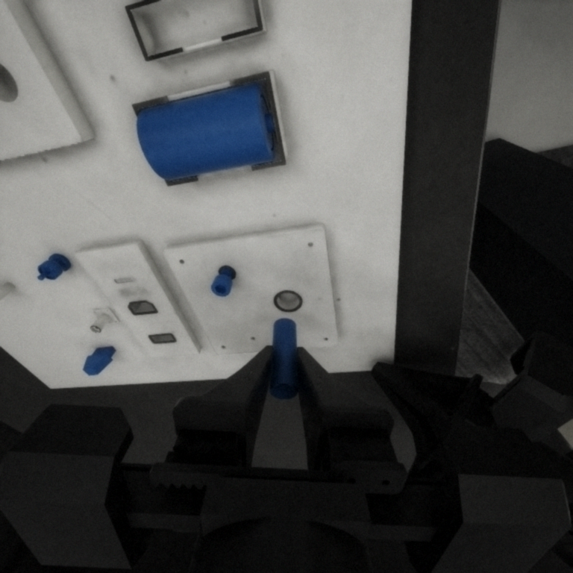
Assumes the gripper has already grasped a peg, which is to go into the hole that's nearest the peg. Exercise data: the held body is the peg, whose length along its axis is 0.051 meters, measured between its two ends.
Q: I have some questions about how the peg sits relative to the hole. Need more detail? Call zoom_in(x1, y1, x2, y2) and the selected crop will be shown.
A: zoom_in(220, 280, 380, 440)
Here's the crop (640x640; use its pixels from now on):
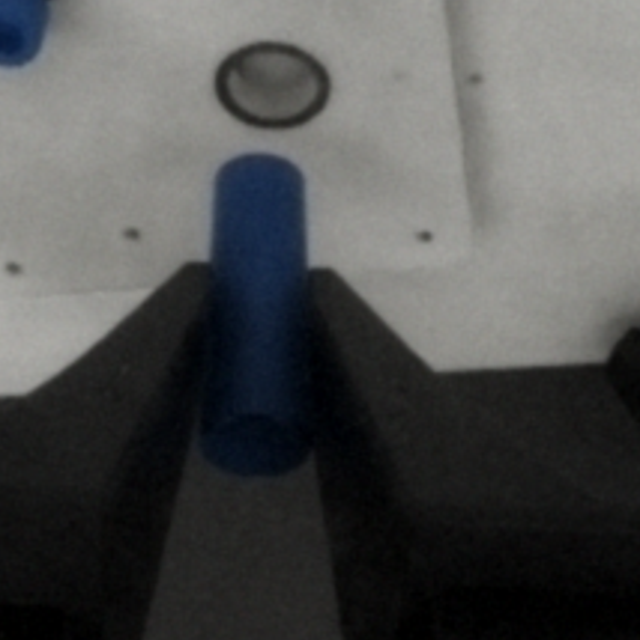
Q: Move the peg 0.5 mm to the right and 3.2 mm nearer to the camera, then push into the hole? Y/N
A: No. Tilt the peg's rear end 3° to the left, pivoting on its leading end. Then make that move, and slide it straight in.
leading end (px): (259, 183)
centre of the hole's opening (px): (272, 86)
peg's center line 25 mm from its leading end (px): (256, 299)
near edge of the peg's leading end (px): (262, 150)
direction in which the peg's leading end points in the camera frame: [0.02, -0.63, 0.78]
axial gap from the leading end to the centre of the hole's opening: 22.1 mm
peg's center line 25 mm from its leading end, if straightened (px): (248, 297)
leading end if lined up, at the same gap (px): (263, 170)
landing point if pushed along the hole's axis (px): (268, 99)
